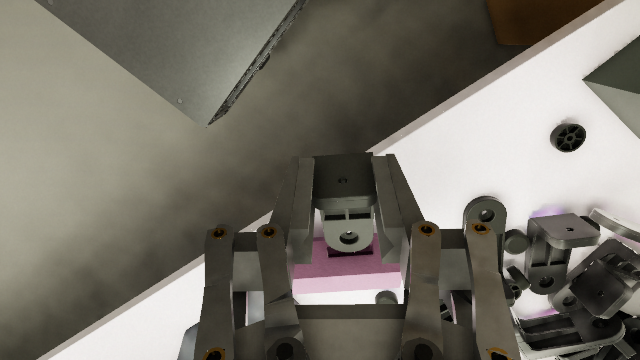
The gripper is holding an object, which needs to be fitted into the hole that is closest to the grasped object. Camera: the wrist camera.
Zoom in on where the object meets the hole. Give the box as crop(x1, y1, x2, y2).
crop(250, 130, 410, 290)
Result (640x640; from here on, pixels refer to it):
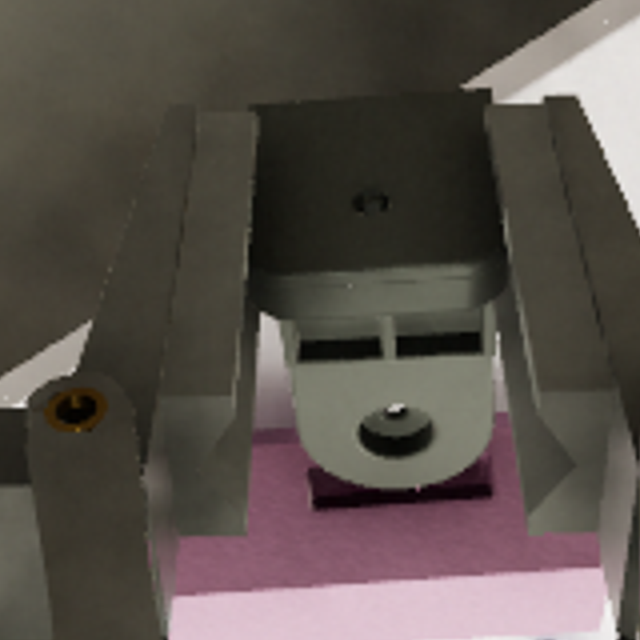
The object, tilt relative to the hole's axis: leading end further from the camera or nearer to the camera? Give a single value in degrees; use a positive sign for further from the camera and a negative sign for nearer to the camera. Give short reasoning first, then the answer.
Leading end at (400, 475)
50 mm back along its center line: (383, 274)
If it were straight, that would be at (387, 334)
The difference has a component of 65.1 px further from the camera
At about 5.41 px/mm, that's 65.1 / 5.41 = 12.0 mm
Its tail end leans asin(12.0 / 50) = 14° that way, so its leading end points nearer to the camera
Final answer: -14
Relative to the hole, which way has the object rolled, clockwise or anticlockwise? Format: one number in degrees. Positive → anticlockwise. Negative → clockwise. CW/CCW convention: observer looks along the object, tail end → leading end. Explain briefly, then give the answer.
Across its leading end, its midline runs from (362, 476) to (438, 473)
Matched to the hole, that would run from (362, 477) to (438, 472)
So it's rolled about 2° clockwise
Final answer: -2
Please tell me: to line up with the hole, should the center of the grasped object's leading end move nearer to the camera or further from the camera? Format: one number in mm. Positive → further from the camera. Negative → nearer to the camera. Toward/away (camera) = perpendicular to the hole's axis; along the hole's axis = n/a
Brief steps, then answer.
Leading end at (400, 475), hole at (400, 482)
Gap along the axis ≈ 3.5 mm
Pushed straight in, it lands at (401, 483)
Its miss has a component of 1.2 px nearer to the camera
Scale that way ≈ 5.01 px/mm
Offset = 1.2 / 5.01 = 0.2 mm
Final answer: 0.2
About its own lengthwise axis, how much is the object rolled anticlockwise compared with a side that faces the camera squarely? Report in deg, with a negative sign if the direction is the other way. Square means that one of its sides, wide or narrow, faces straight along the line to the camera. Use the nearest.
-2
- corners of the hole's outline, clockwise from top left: (305, 467), (490, 453), (496, 497), (307, 511)
